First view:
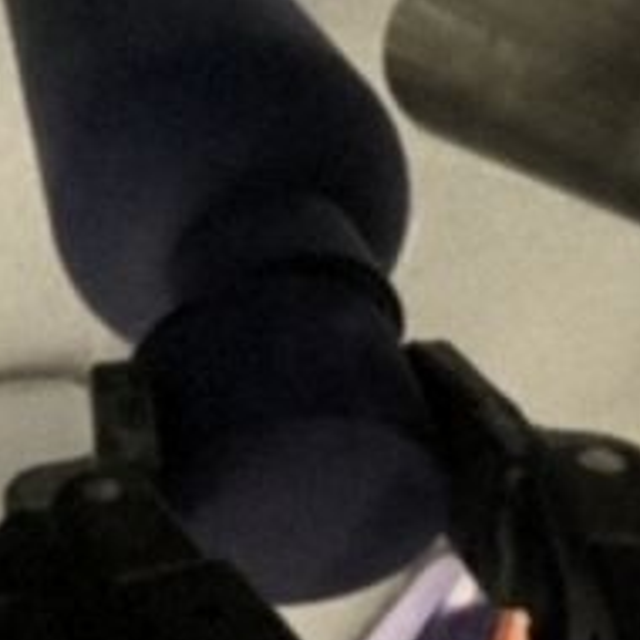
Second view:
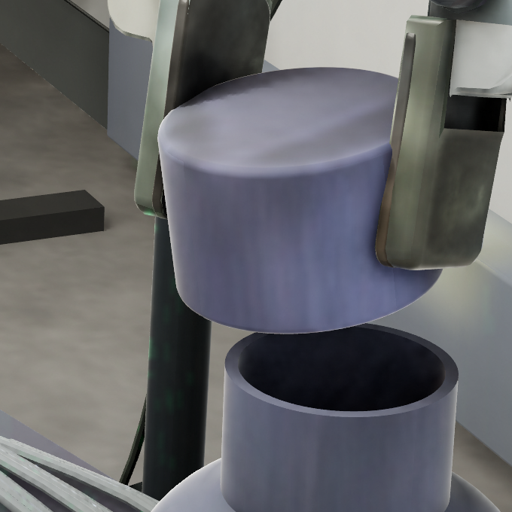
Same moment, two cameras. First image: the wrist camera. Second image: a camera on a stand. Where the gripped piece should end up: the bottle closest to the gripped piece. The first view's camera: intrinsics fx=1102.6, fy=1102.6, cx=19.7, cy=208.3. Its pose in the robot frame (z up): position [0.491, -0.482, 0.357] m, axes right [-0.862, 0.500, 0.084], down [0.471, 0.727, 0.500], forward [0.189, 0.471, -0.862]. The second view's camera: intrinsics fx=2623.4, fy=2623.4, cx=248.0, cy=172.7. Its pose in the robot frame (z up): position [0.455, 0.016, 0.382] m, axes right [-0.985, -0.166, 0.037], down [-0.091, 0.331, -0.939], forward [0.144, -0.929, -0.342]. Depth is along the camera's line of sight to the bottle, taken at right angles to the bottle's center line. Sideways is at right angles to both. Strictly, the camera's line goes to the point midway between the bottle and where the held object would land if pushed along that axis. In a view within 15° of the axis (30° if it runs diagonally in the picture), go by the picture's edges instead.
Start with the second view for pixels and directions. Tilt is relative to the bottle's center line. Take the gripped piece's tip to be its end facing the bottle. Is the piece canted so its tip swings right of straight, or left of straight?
Right
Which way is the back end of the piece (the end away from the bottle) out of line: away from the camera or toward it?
Toward it
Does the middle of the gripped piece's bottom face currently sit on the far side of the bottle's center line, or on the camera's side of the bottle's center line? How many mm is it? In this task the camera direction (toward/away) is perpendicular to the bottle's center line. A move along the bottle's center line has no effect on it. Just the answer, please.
8.6 mm to the far side
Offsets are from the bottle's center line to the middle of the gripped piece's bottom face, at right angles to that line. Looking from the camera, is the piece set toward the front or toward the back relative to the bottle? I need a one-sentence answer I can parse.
It is set toward the back.
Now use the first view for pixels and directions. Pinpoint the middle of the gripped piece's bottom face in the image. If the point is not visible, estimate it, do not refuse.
(261, 374)
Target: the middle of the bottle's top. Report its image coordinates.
(296, 344)
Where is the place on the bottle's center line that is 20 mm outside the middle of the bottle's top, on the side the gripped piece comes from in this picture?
(336, 424)
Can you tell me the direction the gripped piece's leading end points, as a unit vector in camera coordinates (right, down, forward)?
[-0.01, -0.61, 0.79]
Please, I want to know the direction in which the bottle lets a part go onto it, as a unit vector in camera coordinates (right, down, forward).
[-0.08, -0.50, 0.86]
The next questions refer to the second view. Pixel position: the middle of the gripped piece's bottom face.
(310, 274)
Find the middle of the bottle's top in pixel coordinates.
(341, 366)
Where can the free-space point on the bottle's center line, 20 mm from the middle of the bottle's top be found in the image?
(347, 247)
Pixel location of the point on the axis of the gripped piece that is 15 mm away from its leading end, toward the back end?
(301, 188)
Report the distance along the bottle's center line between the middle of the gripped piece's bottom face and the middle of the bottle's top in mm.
11.7 mm
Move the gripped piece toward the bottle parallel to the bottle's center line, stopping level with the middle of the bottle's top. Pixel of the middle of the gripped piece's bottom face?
(307, 342)
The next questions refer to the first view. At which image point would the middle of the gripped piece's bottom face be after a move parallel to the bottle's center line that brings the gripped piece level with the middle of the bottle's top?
(241, 330)
